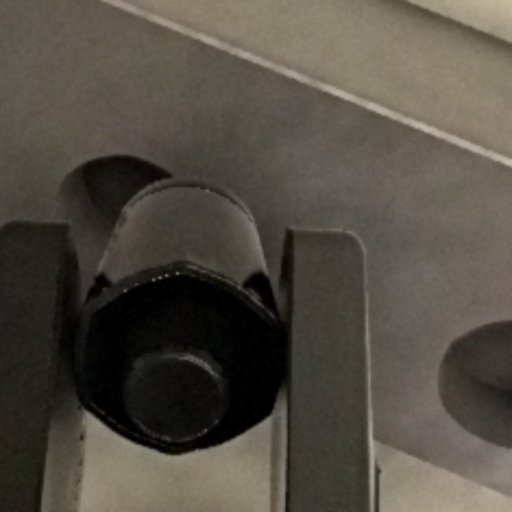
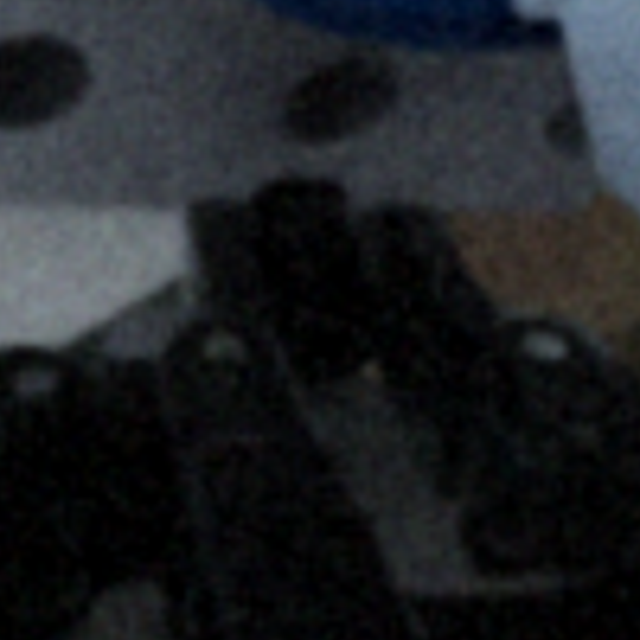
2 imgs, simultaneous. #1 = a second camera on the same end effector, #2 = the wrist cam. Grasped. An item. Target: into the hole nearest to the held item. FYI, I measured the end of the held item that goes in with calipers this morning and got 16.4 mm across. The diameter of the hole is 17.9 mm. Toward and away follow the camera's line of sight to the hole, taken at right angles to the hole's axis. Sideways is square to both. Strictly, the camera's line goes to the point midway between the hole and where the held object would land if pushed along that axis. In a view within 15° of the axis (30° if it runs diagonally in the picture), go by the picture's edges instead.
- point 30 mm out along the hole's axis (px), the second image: [419, 277]
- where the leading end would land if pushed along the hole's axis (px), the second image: [273, 140]
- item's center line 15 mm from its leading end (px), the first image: [181, 316]
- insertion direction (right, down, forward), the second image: [-0.25, -0.73, 0.64]
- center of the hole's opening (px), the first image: [128, 224]
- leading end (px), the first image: [186, 241]
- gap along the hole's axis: 11.2 mm
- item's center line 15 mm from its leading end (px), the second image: [307, 301]

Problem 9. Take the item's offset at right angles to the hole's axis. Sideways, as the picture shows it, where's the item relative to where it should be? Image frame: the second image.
Too far left

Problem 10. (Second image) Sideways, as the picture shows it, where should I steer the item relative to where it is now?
Further right

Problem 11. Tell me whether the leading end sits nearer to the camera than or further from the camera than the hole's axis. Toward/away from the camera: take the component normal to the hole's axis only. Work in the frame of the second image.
further

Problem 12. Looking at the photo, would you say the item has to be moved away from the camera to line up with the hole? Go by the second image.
No
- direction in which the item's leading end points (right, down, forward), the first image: [0.01, -0.33, 0.94]
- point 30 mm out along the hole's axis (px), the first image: [37, 392]
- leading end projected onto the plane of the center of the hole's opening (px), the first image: [210, 187]

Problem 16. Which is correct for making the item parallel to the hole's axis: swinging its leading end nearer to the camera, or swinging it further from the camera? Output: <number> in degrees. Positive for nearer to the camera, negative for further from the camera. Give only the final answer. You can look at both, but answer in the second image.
-1
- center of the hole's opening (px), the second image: [341, 102]
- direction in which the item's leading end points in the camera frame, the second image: [-0.04, -0.81, 0.59]

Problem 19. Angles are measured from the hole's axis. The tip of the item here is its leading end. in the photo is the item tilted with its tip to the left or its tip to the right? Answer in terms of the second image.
right

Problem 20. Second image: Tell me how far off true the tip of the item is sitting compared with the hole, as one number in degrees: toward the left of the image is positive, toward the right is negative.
-13°
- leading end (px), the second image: [297, 202]

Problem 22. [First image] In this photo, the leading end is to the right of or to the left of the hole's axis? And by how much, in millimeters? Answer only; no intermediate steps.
6.4 mm right

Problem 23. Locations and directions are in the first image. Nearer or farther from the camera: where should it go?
farther

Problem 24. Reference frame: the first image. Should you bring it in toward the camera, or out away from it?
Out away from it
